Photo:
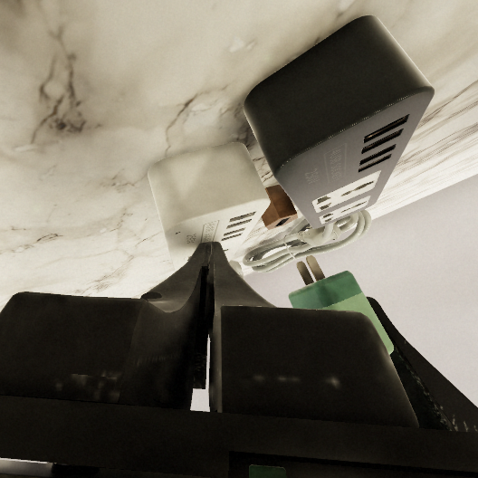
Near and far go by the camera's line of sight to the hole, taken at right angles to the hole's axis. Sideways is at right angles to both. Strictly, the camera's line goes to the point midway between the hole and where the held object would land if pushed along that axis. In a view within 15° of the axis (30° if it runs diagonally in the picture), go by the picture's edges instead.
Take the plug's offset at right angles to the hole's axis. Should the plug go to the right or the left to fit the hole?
It should go to the left.

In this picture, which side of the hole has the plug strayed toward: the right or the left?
It has strayed toward the right.

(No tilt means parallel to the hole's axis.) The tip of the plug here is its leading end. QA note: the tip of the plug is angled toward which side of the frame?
Left

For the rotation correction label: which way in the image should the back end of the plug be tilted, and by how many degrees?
Left, 2°

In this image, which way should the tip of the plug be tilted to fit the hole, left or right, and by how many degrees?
Right, 2 degrees
